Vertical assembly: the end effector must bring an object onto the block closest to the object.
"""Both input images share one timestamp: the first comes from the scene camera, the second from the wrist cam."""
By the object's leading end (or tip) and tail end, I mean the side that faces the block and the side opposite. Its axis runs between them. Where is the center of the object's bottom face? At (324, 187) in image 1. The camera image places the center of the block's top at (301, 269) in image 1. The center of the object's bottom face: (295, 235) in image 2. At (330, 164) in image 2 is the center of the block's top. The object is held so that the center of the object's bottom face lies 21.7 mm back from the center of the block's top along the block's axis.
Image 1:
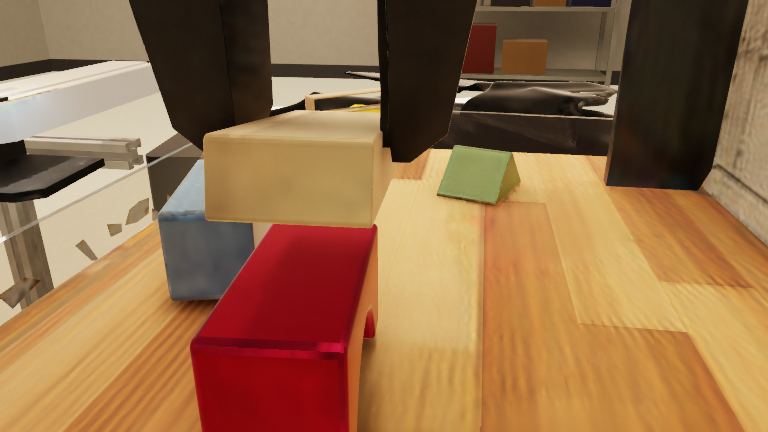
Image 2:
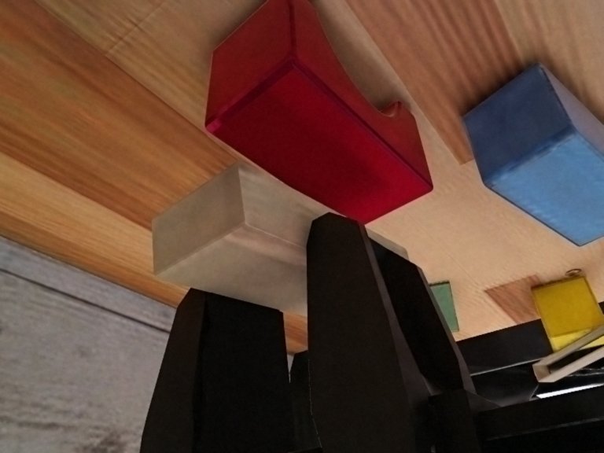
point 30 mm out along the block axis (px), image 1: (294, 138)
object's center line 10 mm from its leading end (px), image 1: (324, 137)
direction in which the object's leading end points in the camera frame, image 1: [-0.02, 0.97, 0.24]
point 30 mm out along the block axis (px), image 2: (341, 265)
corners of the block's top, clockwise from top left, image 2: (200, 131), (293, 56), (437, 191), (353, 233)
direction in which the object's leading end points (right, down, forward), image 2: [-0.12, -0.87, 0.48]
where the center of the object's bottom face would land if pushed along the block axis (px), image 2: (292, 165)
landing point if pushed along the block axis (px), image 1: (328, 284)
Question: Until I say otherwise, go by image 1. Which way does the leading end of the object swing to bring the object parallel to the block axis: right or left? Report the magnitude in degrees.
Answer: right, 2.4°
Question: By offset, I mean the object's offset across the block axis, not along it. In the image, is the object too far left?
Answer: No
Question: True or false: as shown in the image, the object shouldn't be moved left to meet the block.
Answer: False
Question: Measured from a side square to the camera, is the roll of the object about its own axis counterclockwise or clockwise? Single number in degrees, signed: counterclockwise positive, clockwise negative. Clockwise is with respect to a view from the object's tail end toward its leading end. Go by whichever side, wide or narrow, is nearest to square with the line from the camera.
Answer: -10.7
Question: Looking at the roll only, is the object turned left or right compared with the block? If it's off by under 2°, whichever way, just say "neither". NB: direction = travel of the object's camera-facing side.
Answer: neither
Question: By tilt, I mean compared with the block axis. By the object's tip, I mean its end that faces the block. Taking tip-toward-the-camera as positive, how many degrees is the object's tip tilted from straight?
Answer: 7.3 degrees
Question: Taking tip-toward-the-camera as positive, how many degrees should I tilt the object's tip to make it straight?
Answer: -7.3 degrees
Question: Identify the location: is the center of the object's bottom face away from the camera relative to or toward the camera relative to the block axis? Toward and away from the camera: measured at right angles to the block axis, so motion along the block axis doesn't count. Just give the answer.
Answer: toward
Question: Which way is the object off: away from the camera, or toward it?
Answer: toward
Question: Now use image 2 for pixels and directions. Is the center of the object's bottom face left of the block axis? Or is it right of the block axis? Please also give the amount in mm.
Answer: left, 9.7 mm
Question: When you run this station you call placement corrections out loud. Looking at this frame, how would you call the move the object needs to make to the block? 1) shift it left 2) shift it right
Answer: 2
